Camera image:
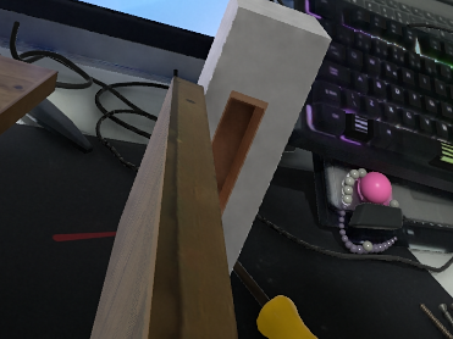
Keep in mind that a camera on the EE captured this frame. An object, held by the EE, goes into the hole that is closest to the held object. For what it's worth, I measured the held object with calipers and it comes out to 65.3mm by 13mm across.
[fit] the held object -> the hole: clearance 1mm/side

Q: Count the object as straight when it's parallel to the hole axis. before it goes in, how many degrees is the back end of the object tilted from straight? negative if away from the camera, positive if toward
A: +8°
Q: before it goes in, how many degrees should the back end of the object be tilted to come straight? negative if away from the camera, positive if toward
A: -8°
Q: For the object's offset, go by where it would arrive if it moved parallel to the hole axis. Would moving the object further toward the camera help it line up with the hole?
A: No
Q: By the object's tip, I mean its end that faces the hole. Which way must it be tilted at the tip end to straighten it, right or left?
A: right
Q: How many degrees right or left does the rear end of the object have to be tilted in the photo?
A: 2° left.
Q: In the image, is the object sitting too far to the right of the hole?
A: No
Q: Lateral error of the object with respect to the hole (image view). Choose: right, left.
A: Left
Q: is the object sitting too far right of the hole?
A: no
